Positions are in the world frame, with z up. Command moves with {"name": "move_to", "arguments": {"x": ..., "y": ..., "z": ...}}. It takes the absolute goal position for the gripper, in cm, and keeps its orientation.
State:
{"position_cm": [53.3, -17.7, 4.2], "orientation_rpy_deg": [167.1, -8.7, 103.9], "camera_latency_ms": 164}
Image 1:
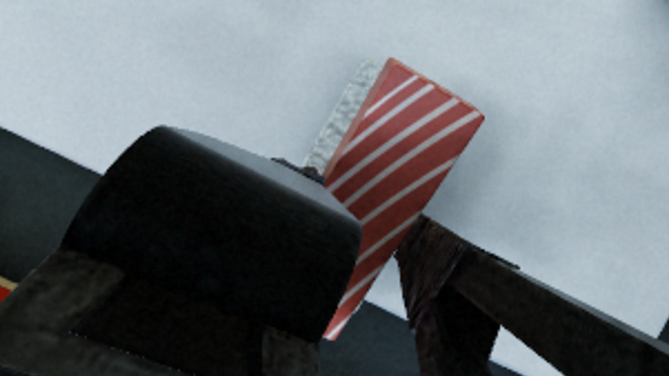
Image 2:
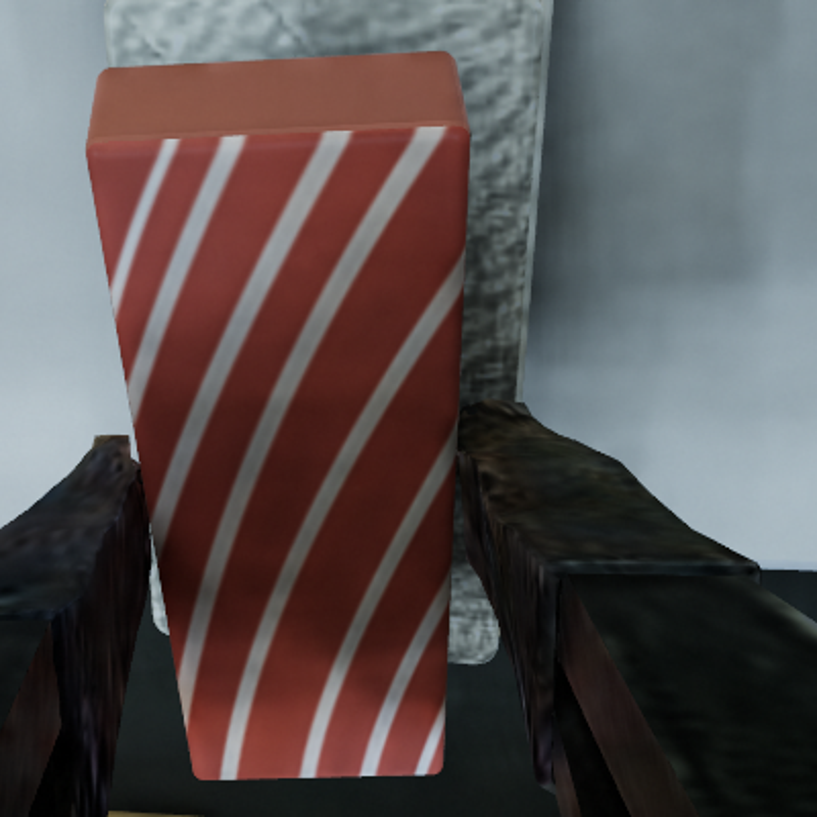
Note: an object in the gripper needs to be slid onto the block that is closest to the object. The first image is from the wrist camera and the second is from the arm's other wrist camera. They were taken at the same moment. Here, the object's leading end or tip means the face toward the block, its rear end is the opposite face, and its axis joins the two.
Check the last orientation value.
[167.1, -8.7, 103.9]
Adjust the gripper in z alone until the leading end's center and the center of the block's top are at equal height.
{"name": "move_to", "arguments": {"x": 53.3, "y": -17.7, "z": 3.0}}
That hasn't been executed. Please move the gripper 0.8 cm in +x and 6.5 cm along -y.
{"name": "move_to", "arguments": {"x": 54.1, "y": -24.2, "z": 4.2}}
